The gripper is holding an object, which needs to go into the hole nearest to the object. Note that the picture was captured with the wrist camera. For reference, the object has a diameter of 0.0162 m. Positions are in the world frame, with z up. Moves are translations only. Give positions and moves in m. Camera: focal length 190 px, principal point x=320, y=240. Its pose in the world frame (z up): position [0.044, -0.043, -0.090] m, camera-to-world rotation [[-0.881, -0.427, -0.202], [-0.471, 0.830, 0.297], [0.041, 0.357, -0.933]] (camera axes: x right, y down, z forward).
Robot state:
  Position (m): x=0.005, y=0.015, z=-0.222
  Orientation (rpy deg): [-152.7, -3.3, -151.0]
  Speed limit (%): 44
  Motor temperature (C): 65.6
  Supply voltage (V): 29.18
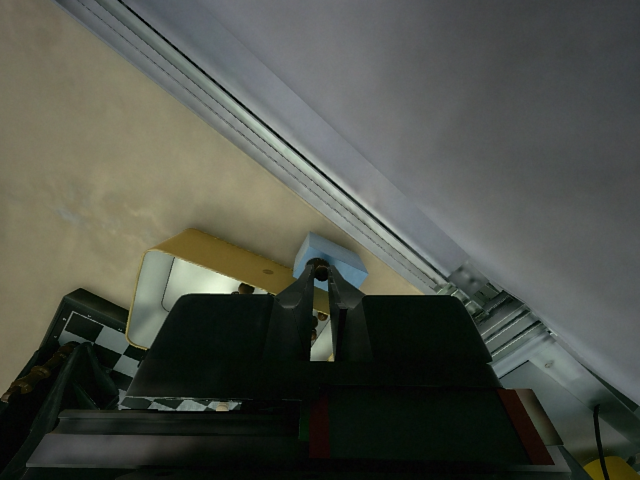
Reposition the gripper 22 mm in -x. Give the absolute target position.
x=-0.017, y=0.015, z=-0.222
